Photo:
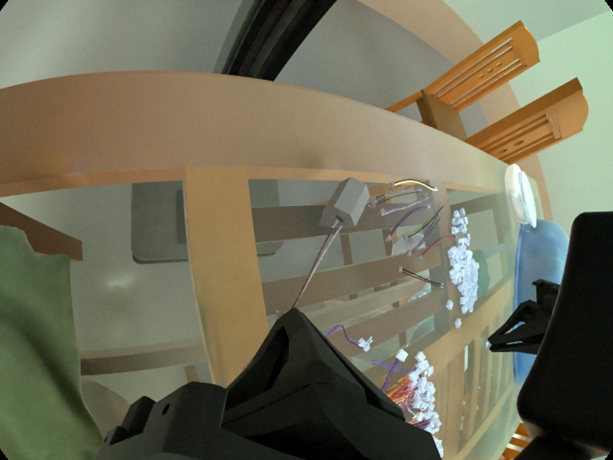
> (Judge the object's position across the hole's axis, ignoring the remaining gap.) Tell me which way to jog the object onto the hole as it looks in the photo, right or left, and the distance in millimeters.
Left, 1.6 millimeters
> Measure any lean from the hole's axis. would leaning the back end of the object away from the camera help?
yes
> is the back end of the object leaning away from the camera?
no
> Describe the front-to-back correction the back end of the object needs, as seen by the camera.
Leaning away from the camera
